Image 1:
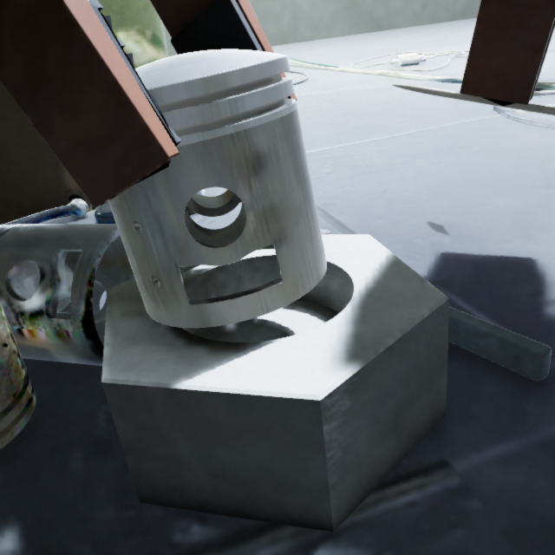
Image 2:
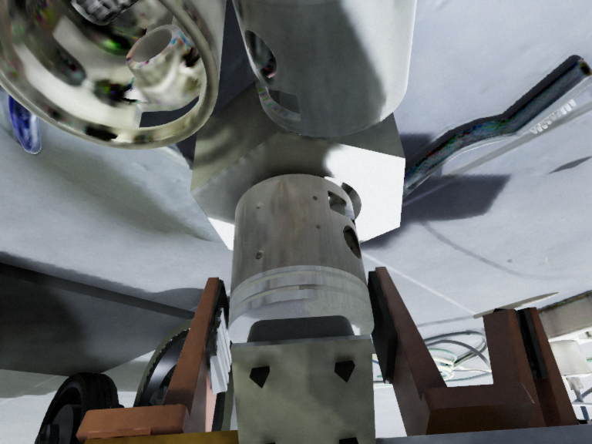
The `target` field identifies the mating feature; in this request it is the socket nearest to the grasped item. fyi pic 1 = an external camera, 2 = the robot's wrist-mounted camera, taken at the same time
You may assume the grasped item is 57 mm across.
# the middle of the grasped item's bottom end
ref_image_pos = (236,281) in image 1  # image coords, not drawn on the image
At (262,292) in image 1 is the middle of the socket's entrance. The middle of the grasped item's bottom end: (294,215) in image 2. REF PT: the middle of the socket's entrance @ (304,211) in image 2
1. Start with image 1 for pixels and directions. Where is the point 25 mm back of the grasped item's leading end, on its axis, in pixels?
(216,204)
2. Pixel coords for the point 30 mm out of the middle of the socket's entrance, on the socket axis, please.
(249,202)
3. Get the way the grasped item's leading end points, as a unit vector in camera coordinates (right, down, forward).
[0.21, 0.90, 0.38]
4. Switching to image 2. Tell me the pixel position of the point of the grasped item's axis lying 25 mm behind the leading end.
(296,258)
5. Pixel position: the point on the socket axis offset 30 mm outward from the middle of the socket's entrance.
(308,264)
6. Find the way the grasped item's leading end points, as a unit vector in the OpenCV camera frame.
[-0.05, -0.78, 0.63]
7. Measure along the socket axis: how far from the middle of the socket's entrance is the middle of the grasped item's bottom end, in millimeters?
5.9 mm
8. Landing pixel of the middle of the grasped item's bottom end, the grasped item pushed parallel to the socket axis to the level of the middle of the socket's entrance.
(293,206)
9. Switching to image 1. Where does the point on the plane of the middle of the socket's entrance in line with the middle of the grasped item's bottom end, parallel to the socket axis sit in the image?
(239,297)
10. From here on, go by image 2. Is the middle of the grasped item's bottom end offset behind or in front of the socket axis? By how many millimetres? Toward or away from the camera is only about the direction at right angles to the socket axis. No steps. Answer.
5.7 mm in front
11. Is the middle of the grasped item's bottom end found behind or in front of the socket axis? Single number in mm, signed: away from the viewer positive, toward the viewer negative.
-5.7
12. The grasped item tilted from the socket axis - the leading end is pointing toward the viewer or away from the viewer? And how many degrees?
6.1° away
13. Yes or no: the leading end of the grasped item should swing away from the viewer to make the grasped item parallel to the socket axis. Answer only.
No
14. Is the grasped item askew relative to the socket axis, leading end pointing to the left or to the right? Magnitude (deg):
0.2° left
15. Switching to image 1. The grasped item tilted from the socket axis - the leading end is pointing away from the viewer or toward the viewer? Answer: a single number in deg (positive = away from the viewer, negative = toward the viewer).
-3.2
